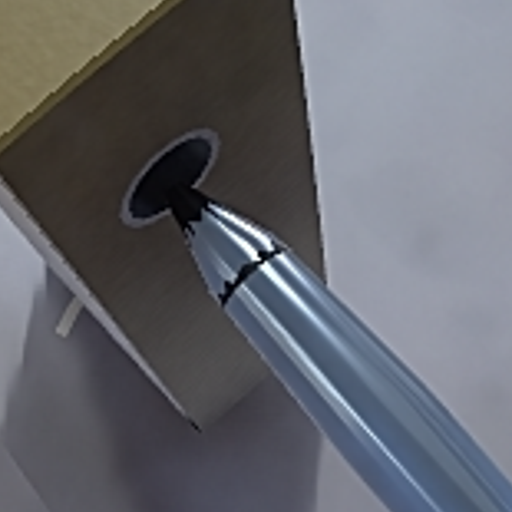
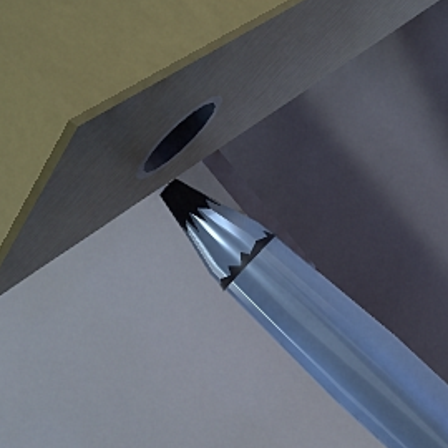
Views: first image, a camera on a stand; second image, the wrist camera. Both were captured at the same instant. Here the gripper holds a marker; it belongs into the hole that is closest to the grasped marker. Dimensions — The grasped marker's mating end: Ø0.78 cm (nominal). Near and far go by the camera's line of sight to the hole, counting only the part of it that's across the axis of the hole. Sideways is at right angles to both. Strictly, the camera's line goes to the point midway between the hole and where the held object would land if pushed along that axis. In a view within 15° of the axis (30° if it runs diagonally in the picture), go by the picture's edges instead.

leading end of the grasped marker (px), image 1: x=174, y=190
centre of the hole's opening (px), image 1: x=171, y=178
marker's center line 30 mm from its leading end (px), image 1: x=424, y=468
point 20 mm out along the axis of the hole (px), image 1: x=330, y=340
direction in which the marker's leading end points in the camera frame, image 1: [-0.64, -0.74, 0.19]
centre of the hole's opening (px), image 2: x=179, y=137
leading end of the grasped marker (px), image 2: x=167, y=186
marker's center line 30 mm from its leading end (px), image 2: x=401, y=401
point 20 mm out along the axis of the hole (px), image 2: x=328, y=286
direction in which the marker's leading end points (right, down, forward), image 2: [-0.72, -0.68, -0.12]
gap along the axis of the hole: 3 mm
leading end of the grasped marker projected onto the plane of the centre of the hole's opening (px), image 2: x=145, y=164
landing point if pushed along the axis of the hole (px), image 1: x=150, y=167
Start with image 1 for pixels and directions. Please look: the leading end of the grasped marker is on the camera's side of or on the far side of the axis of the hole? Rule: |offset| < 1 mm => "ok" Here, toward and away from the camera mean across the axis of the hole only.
camera's side
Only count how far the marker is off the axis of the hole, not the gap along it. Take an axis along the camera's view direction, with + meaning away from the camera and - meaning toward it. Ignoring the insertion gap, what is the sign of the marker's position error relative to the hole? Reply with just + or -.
-
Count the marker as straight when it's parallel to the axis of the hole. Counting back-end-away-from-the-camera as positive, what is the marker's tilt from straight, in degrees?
4 degrees
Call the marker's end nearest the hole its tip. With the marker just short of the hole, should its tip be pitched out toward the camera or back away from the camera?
Back away from the camera
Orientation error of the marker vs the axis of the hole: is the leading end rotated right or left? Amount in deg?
right, 2°
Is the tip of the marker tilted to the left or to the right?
The tip is tilted to the right.
